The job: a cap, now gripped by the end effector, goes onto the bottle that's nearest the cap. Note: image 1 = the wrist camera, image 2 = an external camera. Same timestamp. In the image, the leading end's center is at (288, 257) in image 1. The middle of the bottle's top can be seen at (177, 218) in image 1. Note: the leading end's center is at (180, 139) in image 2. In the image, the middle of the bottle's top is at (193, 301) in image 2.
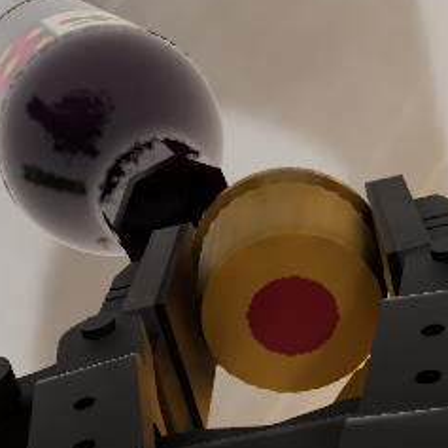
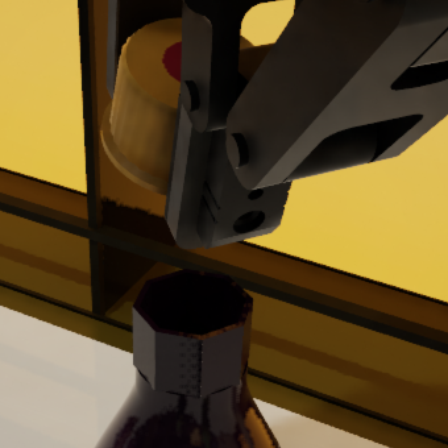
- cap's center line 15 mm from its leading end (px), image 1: (291, 300)
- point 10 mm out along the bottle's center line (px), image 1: (189, 233)
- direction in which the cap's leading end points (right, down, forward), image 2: [-0.21, 0.62, 0.76]
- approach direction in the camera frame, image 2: [-0.04, 0.83, 0.56]
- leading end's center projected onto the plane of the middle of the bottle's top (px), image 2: (178, 272)
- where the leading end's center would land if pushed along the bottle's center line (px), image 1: (231, 204)

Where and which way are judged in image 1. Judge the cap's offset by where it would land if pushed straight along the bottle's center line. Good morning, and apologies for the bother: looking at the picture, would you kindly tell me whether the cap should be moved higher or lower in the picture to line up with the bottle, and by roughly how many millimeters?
Lower, by 1.8 mm

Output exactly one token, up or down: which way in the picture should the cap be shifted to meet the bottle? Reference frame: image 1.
down

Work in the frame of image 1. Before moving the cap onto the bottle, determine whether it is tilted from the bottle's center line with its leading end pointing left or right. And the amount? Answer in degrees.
right, 18°

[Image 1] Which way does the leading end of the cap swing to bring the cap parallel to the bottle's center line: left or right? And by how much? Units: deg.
left, 18°

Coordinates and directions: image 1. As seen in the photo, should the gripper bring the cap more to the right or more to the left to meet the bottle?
It should bring it more to the left.

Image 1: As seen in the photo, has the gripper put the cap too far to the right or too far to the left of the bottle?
It has put it too far to the right.

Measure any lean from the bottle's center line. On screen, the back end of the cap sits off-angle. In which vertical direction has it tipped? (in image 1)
Down

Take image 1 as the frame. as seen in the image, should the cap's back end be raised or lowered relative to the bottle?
it should be raised.

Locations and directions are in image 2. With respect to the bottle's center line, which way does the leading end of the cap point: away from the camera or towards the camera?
away
